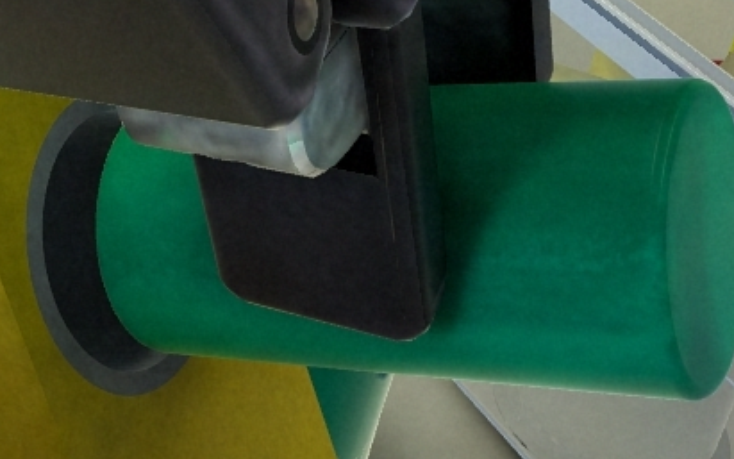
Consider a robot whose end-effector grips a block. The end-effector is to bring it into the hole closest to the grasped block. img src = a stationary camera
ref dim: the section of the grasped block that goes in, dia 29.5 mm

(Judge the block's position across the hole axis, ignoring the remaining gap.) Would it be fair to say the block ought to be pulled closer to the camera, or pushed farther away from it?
pulled
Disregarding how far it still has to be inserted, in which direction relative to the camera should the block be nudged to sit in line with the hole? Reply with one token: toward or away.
toward
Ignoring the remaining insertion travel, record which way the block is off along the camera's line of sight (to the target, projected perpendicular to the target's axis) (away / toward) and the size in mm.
Away, 1.2 mm
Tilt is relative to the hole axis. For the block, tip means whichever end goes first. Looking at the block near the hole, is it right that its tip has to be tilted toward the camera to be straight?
No
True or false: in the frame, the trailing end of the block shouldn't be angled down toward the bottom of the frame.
True
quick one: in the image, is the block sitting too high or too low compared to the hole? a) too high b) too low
a
